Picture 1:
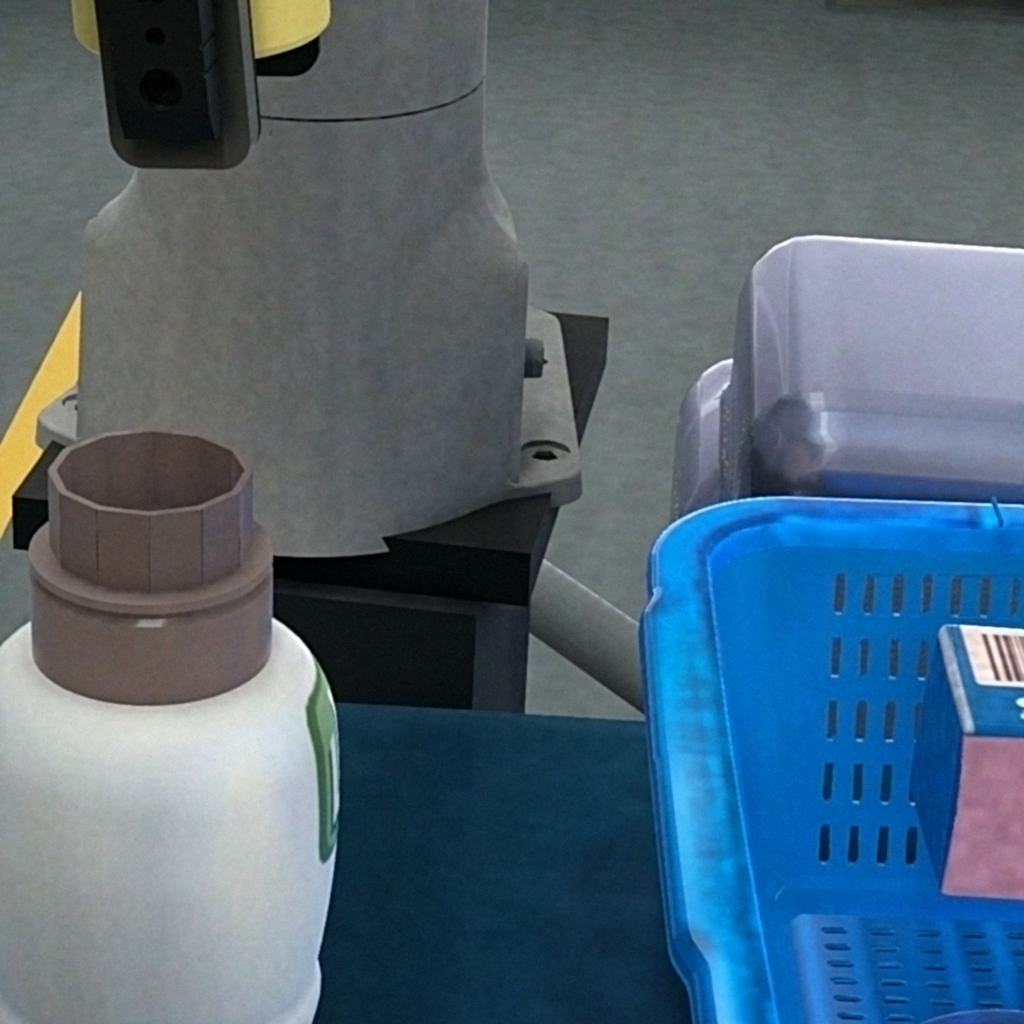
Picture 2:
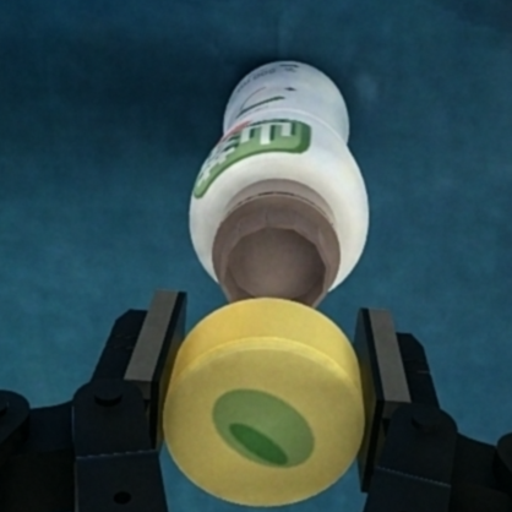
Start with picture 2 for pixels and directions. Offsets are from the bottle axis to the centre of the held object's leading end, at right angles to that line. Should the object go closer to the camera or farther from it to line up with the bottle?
Farther
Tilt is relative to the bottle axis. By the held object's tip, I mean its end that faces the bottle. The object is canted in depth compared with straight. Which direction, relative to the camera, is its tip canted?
Toward the camera
